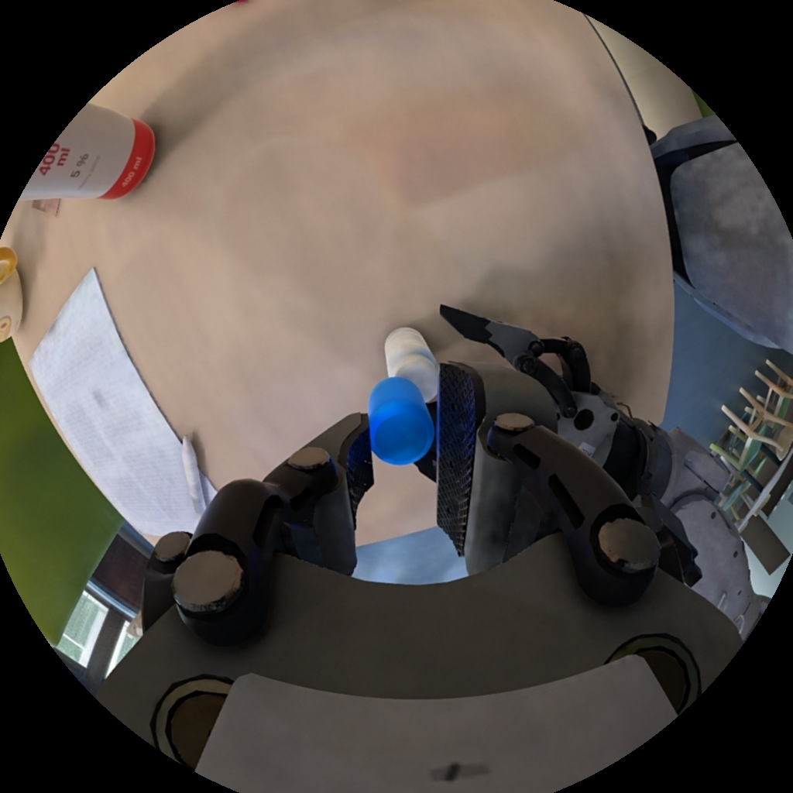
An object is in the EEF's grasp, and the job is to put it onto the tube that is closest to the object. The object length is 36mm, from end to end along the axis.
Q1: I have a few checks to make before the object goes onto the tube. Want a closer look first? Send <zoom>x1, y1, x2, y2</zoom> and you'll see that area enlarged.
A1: <zoom>320, 310, 490, 480</zoom>
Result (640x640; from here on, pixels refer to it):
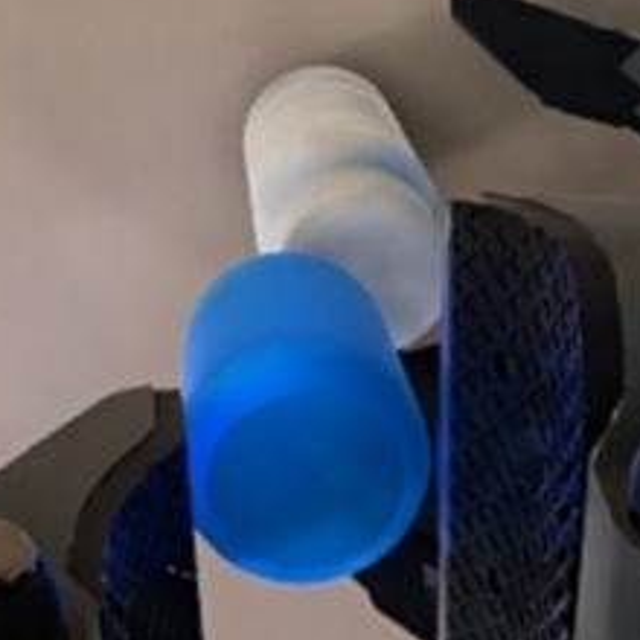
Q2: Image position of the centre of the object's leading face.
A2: (285, 349)
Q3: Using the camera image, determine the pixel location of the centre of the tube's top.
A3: (368, 283)
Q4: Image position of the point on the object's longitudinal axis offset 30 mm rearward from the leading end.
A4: (301, 456)
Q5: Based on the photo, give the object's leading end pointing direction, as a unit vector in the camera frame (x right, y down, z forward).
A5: [-0.05, -0.32, 0.95]
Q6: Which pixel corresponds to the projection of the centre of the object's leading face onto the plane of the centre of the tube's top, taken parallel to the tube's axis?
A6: (282, 330)
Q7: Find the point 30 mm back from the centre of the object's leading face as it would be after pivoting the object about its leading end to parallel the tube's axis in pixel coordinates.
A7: (307, 494)
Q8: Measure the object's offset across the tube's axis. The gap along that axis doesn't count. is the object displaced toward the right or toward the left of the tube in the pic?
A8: toward the left
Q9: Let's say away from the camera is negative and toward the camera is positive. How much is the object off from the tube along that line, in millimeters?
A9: -3.5 mm
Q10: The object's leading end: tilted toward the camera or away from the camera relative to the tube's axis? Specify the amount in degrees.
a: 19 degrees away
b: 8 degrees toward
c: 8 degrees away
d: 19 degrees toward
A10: c
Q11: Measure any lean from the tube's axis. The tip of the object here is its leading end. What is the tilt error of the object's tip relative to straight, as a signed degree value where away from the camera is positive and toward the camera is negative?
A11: +8°
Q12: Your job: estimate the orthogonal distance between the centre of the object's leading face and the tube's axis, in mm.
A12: 12.3 mm
